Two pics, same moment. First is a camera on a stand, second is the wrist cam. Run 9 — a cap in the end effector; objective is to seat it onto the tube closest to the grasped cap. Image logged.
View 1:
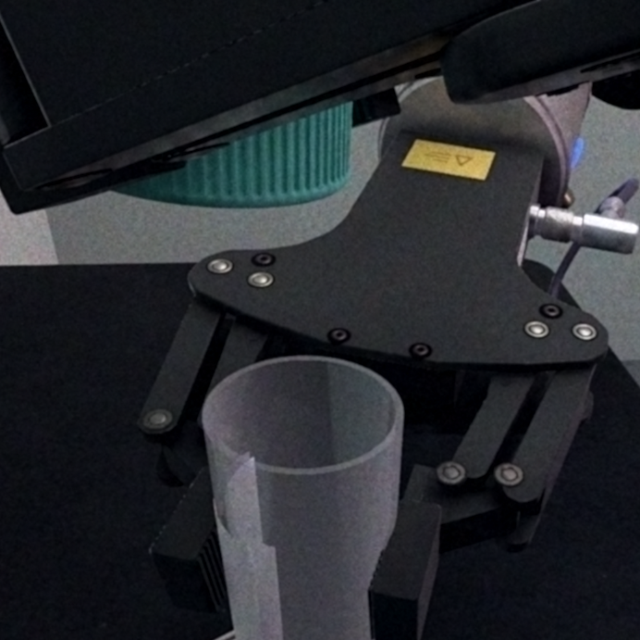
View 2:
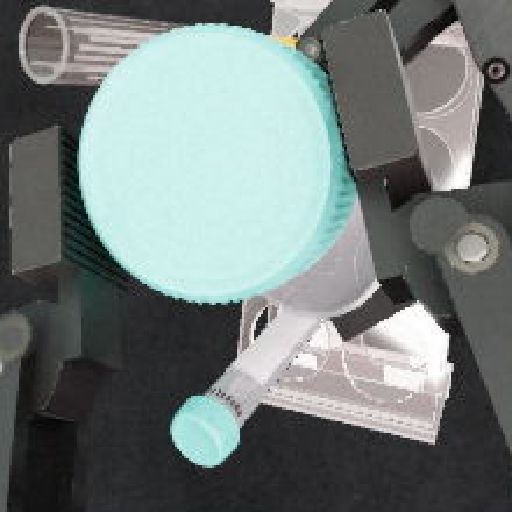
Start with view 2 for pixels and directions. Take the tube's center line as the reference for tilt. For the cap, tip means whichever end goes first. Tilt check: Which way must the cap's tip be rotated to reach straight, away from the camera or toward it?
The tip must be rotated 4° toward the camera.

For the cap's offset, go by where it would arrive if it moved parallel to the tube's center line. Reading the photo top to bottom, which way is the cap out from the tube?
Toward the top
